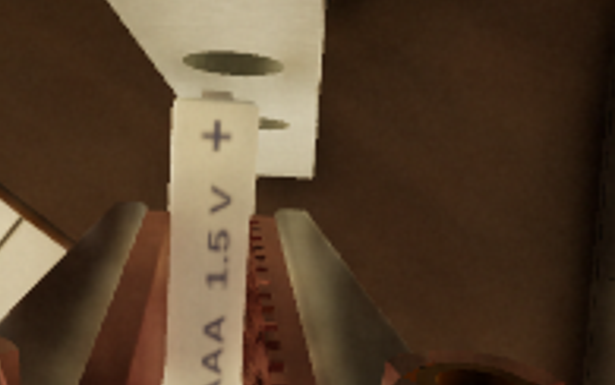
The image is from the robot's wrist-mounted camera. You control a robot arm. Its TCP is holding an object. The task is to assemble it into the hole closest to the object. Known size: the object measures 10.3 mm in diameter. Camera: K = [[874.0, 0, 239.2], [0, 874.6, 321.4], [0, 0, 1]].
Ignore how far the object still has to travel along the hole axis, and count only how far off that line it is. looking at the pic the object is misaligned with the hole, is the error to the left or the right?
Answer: to the left
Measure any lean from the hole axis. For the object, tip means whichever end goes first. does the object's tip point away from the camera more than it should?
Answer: no
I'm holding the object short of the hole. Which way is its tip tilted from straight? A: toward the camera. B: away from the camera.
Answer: A
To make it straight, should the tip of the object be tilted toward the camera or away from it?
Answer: The tip should be tilted 8.0° away from the camera.
